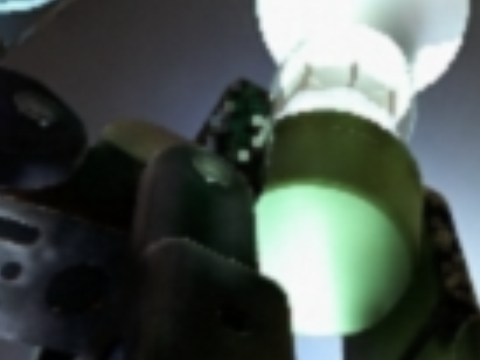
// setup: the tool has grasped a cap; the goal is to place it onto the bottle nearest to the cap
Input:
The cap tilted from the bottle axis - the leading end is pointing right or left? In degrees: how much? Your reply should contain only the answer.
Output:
0°

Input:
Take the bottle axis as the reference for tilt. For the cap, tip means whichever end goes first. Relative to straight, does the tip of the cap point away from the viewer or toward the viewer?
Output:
toward

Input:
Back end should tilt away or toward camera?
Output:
toward
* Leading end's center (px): (329, 188)
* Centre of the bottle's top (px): (333, 149)
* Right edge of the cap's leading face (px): (421, 206)
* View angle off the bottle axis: 30°
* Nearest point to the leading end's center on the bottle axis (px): (326, 187)
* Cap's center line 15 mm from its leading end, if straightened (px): (317, 249)
